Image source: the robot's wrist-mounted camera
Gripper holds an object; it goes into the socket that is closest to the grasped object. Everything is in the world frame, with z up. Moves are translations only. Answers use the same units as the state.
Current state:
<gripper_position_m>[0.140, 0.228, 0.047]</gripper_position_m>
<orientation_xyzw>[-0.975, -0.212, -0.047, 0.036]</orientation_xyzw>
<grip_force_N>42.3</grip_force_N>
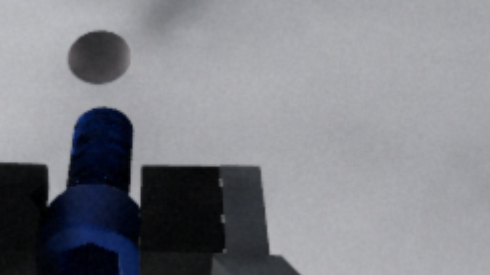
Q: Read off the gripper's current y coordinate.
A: 0.228 m
